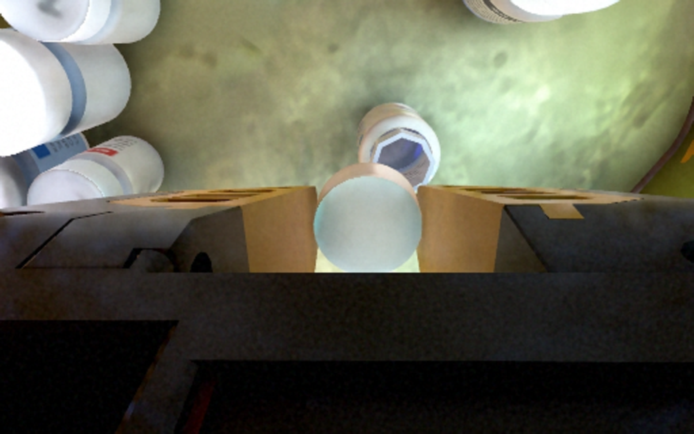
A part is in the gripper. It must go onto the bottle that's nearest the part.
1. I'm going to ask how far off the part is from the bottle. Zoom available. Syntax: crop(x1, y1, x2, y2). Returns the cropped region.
crop(240, 110, 470, 340)
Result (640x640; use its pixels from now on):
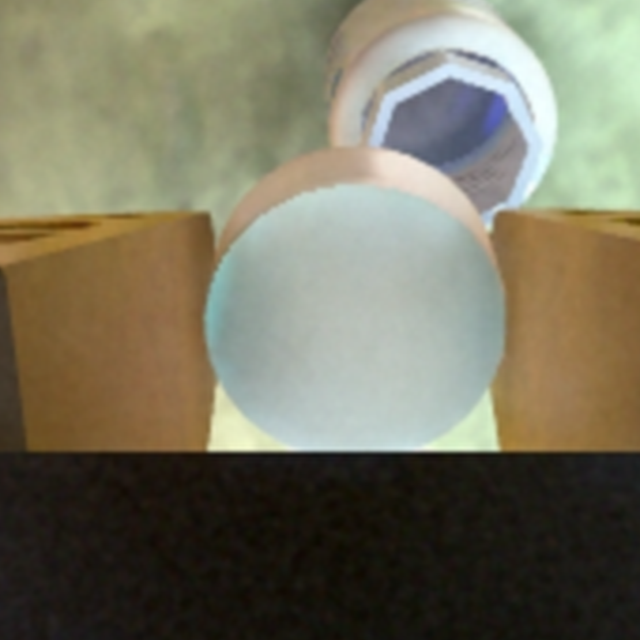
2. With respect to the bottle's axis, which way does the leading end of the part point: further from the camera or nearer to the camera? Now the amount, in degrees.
1° nearer
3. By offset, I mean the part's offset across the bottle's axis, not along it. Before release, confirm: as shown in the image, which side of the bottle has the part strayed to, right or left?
Left
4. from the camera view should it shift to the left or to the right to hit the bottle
to the right
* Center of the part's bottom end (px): (354, 279)
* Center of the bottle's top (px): (454, 153)
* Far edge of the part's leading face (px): (389, 401)
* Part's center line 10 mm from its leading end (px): (355, 325)
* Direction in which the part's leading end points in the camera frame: [0.03, -0.38, 0.93]
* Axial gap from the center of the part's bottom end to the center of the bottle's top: 29.5 mm
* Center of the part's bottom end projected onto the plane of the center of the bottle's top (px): (343, 187)
